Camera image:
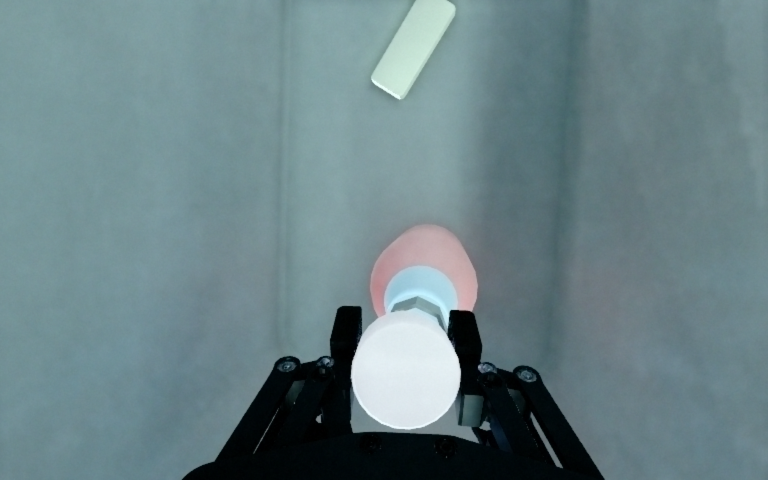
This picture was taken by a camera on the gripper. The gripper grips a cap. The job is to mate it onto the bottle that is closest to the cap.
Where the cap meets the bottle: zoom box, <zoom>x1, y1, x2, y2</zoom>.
<zoom>290, 270, 480, 460</zoom>
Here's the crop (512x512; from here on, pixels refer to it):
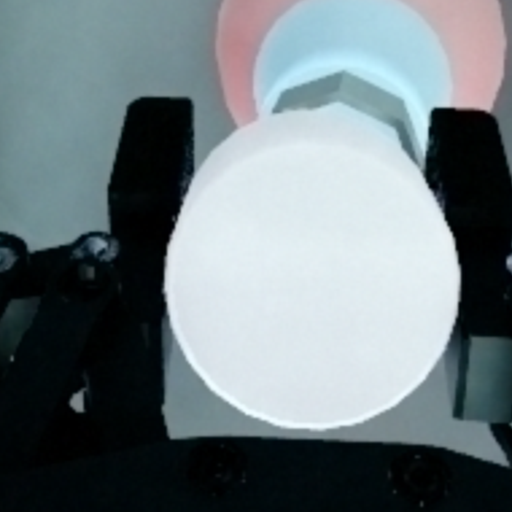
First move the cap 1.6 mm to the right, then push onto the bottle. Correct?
No. Tilt the cap's tail end 4° to the left and 6° away from the viewer, pivoting on its leading end. Then make that move, and slide it straight on.
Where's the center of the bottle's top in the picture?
x=334, y=181
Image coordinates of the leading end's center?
x=308, y=240
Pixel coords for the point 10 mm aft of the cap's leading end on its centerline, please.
x=310, y=266
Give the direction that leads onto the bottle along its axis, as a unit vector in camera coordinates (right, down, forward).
[0.12, -0.08, 0.99]
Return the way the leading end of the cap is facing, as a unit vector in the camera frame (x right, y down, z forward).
[0.03, 0.01, 1.00]
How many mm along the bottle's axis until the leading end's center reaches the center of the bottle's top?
23.6 mm
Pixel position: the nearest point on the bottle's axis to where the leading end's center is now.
x=322, y=244
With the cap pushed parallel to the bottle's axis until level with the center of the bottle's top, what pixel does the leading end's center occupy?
x=322, y=177
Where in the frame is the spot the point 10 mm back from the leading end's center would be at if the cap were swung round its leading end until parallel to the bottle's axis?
x=301, y=274
